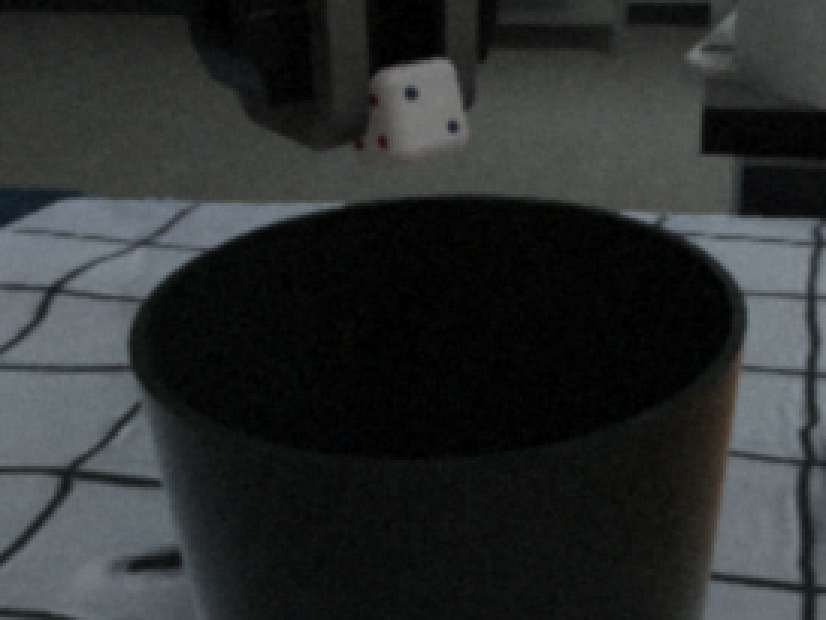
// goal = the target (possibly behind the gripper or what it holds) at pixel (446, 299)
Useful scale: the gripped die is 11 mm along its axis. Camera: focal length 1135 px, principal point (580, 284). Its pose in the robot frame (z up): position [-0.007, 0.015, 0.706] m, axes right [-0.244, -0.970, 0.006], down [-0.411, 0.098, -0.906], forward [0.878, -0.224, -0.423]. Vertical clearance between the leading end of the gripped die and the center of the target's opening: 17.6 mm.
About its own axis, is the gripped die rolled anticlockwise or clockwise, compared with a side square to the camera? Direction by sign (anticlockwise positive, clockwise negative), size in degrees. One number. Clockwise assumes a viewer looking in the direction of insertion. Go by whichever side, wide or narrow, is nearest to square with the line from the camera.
36
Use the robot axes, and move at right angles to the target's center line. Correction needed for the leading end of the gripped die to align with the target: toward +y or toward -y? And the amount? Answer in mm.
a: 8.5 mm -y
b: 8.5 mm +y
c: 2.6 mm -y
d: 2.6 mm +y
c
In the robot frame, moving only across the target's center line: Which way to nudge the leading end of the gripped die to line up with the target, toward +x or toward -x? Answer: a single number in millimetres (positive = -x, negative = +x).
3.5
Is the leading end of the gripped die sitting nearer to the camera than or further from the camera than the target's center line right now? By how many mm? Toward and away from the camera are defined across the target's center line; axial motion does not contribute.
further, 3.2 mm
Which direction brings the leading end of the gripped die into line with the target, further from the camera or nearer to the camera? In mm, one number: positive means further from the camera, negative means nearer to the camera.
-3.2
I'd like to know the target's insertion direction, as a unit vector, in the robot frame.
[0.00, 0.00, -1.00]
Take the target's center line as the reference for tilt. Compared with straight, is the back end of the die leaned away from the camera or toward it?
Away from the camera
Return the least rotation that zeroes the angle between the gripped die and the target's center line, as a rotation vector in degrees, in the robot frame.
[8, -13, 0]
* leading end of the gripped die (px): (414, 159)
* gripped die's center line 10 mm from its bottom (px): (396, 77)
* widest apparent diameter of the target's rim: 586 px
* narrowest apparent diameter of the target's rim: 258 px
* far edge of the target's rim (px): (438, 199)
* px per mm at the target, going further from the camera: 3.4
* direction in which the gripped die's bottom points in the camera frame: [0.18, 0.96, 0.24]
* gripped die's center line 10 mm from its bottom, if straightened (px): (409, 78)
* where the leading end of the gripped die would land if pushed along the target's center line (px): (421, 289)
